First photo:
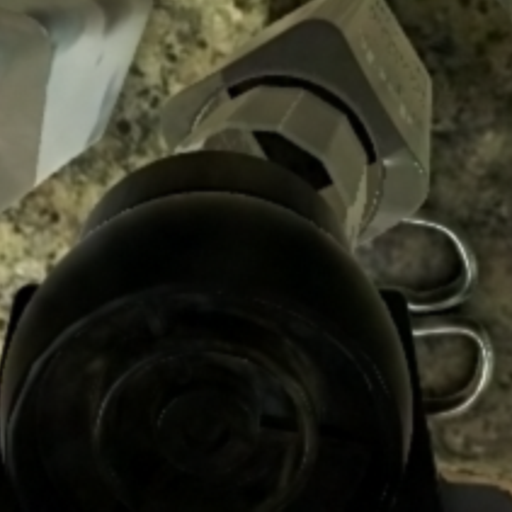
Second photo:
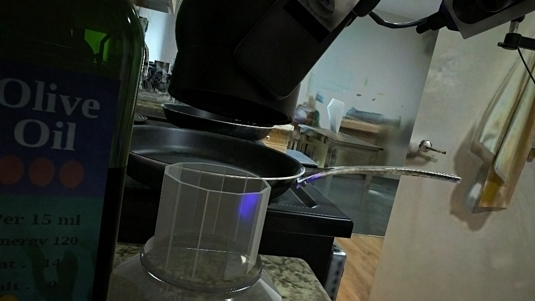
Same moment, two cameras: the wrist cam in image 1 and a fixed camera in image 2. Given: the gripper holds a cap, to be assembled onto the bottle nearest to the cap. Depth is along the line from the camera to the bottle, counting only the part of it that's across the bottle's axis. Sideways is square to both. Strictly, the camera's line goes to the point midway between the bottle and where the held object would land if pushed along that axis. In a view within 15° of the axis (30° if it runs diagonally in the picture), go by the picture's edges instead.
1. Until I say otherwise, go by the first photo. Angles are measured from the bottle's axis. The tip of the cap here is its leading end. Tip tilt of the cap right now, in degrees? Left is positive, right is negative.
+14°
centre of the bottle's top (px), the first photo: (250, 222)
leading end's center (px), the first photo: (213, 282)
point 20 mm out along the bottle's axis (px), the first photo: (225, 265)
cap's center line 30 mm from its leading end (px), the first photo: (206, 406)
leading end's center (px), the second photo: (231, 108)
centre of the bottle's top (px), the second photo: (218, 176)
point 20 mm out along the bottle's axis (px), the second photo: (227, 125)
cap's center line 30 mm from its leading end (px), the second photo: (248, 32)
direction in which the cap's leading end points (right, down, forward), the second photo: [-0.21, 0.97, -0.09]
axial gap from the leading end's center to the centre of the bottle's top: 26.6 mm
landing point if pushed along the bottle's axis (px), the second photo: (218, 176)
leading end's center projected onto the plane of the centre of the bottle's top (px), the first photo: (248, 221)
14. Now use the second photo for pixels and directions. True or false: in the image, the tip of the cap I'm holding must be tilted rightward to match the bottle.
True
